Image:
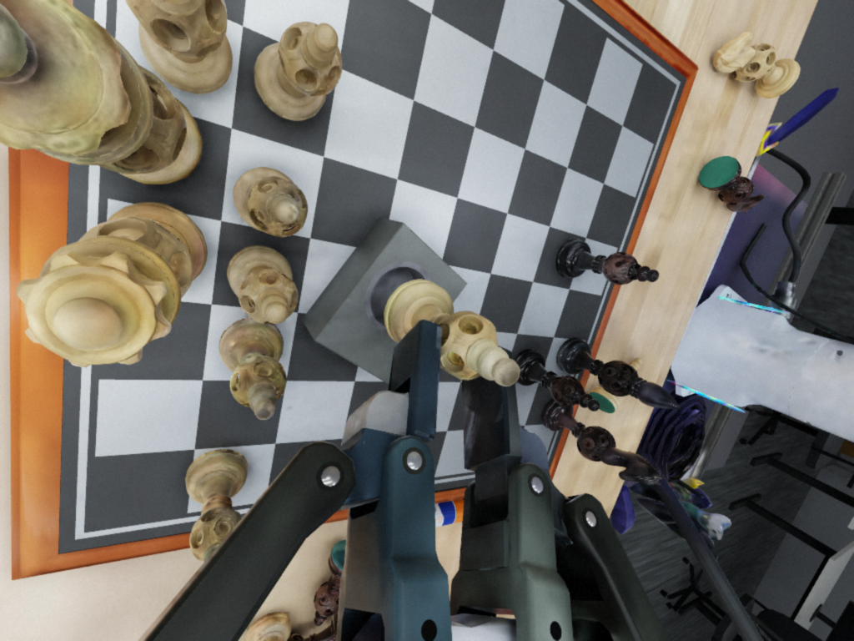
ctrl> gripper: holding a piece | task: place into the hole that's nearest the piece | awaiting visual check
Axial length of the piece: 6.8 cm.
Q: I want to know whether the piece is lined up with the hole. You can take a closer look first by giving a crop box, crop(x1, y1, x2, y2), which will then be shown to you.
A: crop(270, 120, 570, 420)
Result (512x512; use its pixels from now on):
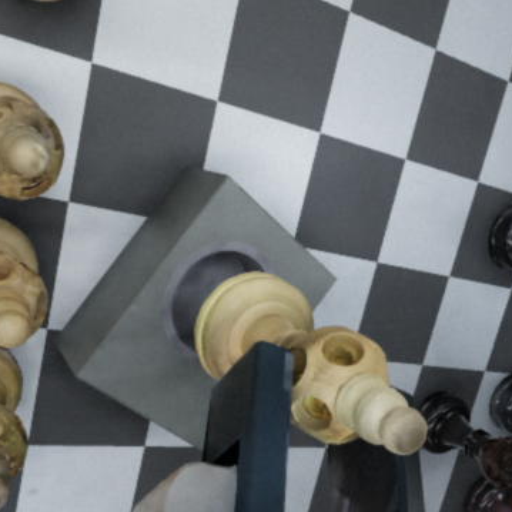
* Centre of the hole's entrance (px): (223, 305)
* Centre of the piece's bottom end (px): (247, 328)
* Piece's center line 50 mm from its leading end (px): (357, 399)
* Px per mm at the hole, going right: 3.2
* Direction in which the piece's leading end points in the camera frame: [-0.42, -0.27, 0.87]
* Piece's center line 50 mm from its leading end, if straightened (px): (369, 408)
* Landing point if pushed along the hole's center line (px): (199, 296)
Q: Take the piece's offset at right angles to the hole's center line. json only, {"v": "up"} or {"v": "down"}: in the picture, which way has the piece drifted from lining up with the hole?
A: {"v": "up"}
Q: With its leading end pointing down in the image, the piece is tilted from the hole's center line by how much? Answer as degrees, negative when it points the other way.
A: 3
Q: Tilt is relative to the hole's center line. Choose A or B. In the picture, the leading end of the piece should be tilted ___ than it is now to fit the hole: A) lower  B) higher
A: B
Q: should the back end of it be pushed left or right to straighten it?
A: right
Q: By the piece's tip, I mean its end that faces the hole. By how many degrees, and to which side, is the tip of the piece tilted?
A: 3° to the right
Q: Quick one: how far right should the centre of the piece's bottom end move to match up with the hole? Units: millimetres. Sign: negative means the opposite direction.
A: 7
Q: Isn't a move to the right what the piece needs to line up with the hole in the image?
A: Yes
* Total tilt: 4 degrees
